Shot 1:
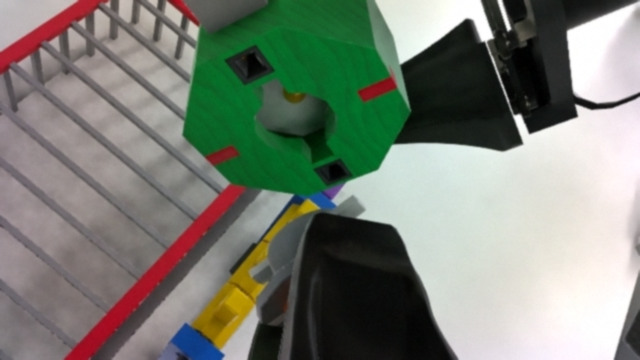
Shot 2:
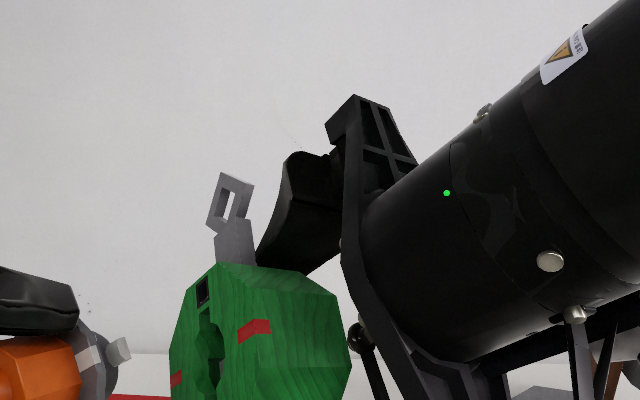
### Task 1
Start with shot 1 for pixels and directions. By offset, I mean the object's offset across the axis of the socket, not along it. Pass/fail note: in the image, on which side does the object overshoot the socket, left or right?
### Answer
Right
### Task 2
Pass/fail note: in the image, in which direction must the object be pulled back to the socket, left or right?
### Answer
Left
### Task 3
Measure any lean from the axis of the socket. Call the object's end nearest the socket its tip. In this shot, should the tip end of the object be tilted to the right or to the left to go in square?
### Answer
It should be tilted to the right.
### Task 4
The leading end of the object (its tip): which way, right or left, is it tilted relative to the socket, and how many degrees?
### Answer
Left, 25°
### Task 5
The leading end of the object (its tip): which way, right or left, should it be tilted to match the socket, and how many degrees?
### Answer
Right, 25°
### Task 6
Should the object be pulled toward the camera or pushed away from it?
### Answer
pulled
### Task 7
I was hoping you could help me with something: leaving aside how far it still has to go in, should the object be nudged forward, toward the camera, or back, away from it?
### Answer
forward
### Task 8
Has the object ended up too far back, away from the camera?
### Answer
Yes
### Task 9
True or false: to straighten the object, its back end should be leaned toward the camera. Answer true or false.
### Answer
true
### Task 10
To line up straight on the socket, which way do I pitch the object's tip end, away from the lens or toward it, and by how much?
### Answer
Away from the lens, 9°
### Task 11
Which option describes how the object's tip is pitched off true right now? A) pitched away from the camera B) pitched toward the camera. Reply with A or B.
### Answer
B
